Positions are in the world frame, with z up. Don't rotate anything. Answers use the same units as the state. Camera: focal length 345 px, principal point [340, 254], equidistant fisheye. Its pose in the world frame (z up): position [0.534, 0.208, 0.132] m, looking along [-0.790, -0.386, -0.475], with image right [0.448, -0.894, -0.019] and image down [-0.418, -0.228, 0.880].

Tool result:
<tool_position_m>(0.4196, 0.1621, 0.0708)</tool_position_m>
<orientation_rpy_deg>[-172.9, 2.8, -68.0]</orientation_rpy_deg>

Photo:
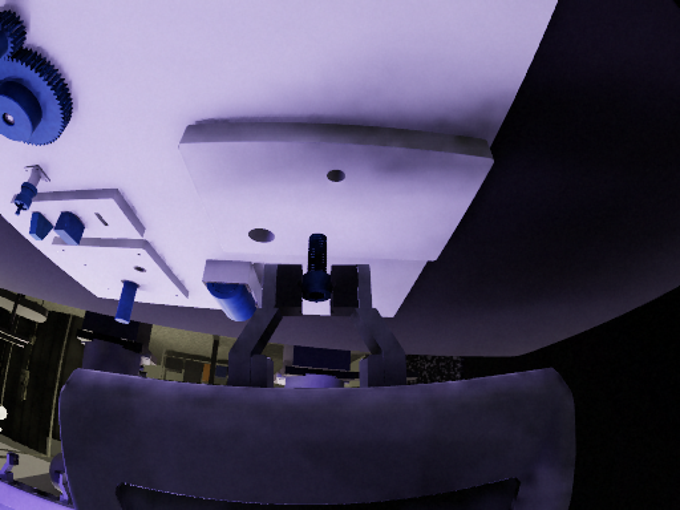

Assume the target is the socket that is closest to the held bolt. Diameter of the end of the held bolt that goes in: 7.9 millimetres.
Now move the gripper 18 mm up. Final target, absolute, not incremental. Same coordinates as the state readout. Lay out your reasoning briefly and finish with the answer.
Now at (0.4196, 0.1621, 0.0708)
Move by (0.0000, 0.0000, 0.0180)
x: 0.4196 + 0.0000 = 0.4196
y: 0.1621 + 0.0000 = 0.1621
z: 0.0708 + 0.0180 = 0.0888
So: (0.4196, 0.1621, 0.0888)
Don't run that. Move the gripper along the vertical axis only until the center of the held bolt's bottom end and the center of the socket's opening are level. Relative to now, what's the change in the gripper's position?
(0.0000, 0.0000, -0.0341)
